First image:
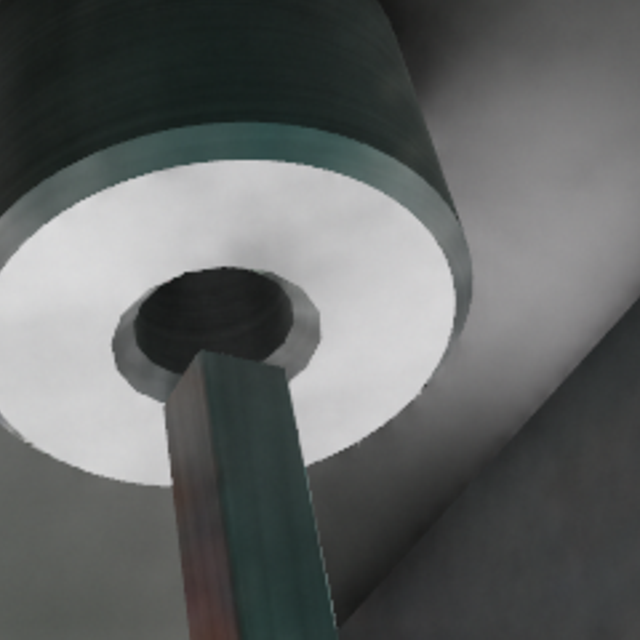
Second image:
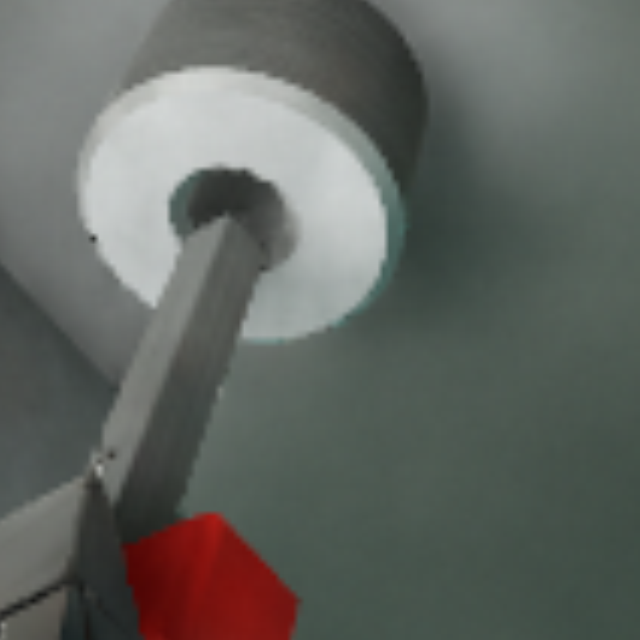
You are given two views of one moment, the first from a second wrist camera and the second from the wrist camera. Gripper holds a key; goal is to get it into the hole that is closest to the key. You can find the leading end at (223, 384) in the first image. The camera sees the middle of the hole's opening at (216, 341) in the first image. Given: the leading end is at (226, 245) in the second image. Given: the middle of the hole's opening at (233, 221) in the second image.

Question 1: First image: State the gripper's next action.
It's lined up and straight, so slide it straight in.
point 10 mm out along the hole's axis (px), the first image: (232, 434)
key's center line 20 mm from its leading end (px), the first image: (256, 598)
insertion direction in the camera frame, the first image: [-0.08, -0.70, 0.71]
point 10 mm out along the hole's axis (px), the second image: (215, 269)
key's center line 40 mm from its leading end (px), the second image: (136, 476)
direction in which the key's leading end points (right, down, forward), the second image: [0.23, -0.48, 0.85]
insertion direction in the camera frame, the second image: [0.22, -0.49, 0.84]
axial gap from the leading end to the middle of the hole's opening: 5 mm
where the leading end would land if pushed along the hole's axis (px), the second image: (235, 222)
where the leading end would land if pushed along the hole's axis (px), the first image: (216, 339)
